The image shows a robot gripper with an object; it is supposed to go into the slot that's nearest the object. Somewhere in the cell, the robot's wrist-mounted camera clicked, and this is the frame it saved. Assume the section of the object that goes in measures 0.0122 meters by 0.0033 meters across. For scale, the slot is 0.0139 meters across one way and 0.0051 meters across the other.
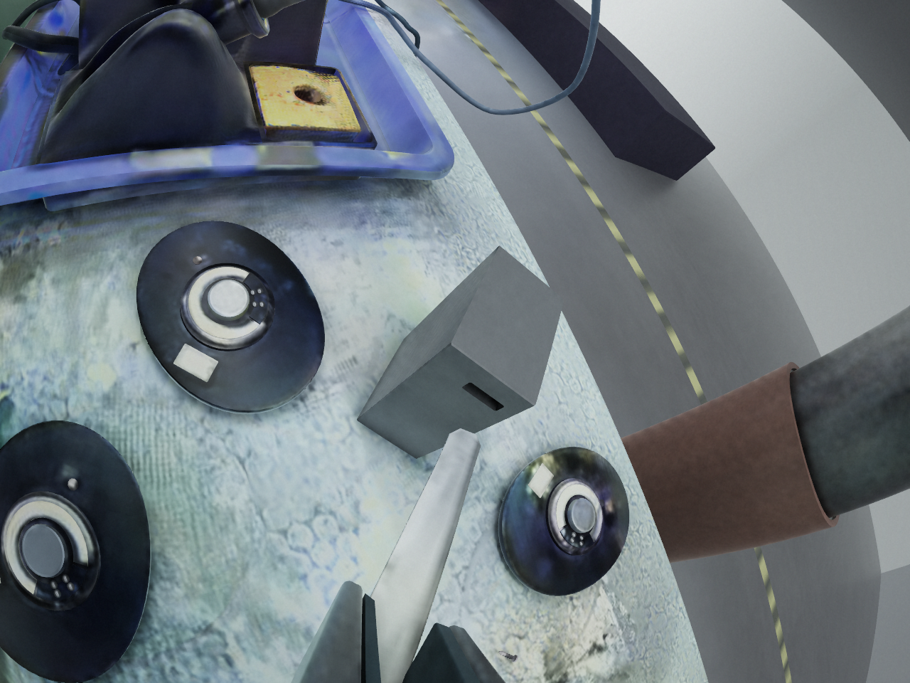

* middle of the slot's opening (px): x=483, y=397
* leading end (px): x=467, y=433
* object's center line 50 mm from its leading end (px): x=405, y=592
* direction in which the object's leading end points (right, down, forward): [0.29, -0.57, 0.77]
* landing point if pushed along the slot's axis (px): x=483, y=394

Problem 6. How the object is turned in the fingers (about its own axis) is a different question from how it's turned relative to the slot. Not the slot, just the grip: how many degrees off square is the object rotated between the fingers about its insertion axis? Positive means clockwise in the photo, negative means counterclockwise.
-10°

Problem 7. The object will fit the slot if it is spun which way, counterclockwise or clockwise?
clockwise

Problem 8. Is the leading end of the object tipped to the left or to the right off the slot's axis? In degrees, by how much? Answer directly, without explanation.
left, 1 degree

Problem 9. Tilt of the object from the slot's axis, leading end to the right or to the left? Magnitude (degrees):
left, 1 degree

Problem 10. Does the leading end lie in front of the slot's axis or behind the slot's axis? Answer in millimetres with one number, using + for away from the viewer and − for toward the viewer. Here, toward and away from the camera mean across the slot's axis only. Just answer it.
-1.6

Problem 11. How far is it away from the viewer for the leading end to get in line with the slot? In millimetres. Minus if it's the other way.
1.6

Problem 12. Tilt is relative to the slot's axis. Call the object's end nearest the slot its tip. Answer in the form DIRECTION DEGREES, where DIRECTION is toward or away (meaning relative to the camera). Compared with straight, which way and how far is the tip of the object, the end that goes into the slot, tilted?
away 12

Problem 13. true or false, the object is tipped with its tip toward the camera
false
